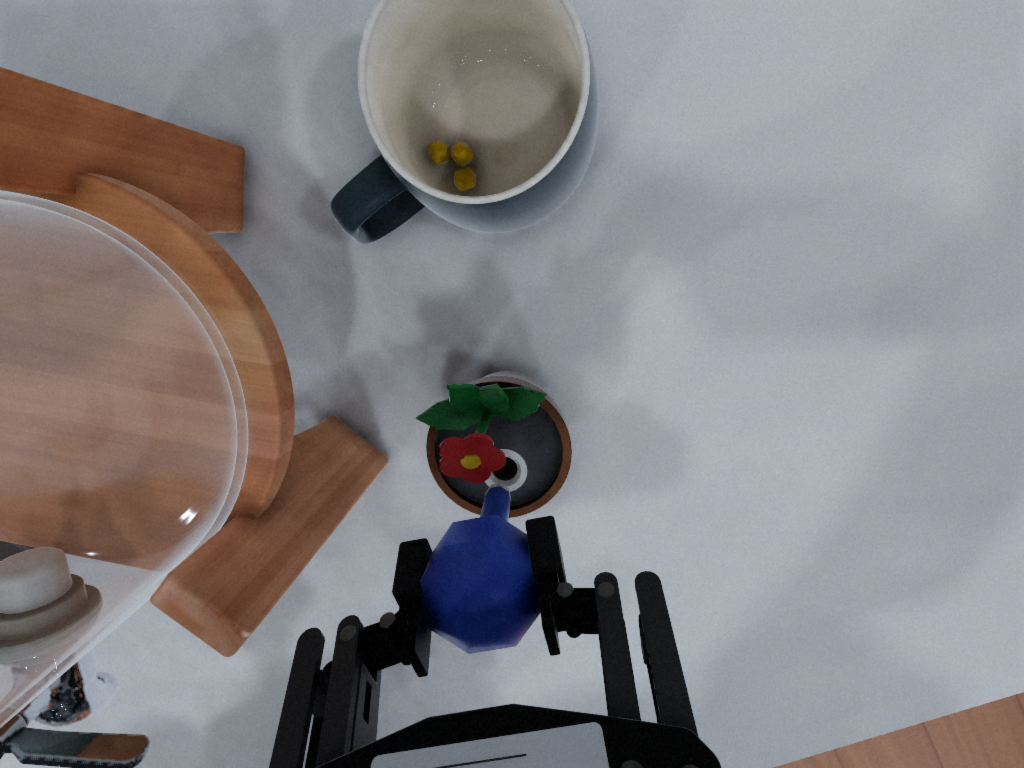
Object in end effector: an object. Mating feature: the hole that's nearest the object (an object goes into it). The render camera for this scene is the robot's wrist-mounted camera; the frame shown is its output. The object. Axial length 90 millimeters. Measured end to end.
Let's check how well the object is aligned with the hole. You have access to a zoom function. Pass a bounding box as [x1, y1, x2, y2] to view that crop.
[440, 430, 560, 550]
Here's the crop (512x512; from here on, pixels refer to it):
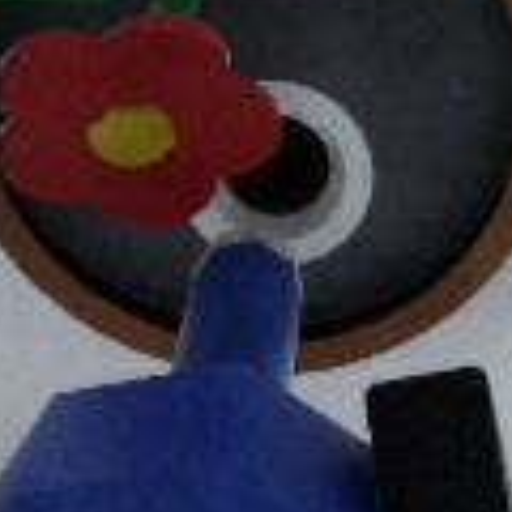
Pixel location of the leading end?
(250, 266)
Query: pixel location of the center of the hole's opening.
(273, 173)
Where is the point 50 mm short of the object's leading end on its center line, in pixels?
(211, 488)
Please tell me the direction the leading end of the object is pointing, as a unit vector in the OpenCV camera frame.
[0.04, -0.14, 0.99]
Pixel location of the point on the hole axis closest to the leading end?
(252, 267)
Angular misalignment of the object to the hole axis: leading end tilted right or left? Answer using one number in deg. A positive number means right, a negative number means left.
-1
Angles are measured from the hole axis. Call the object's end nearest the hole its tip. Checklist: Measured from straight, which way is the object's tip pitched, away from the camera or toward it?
The tip is pitched 7° away from the camera.
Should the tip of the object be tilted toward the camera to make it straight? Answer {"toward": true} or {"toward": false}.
{"toward": true}
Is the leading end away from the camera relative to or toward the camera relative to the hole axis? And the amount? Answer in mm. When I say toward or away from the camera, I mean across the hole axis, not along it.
0 mm
